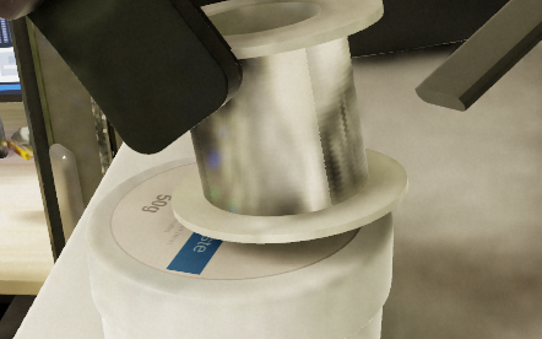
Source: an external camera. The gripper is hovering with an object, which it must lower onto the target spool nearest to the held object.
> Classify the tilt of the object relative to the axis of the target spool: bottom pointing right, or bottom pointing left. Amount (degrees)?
Right, 4°
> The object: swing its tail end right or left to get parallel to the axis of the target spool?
Right
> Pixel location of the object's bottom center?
(285, 191)
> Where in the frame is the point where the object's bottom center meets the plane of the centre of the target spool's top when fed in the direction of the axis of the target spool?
(287, 211)
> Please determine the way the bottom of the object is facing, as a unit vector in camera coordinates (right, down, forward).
[0.20, 0.93, 0.32]
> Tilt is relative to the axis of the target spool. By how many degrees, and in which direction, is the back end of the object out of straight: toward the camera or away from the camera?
5°, away from the camera
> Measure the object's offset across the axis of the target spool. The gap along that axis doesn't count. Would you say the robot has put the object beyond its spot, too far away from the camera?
No
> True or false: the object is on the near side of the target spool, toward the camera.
True
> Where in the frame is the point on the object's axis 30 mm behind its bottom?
(262, 31)
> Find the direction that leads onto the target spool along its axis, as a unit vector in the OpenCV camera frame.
[0.15, 0.89, 0.42]
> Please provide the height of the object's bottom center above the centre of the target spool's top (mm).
4.0 mm
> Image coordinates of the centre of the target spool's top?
(233, 210)
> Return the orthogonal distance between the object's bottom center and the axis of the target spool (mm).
9.9 mm
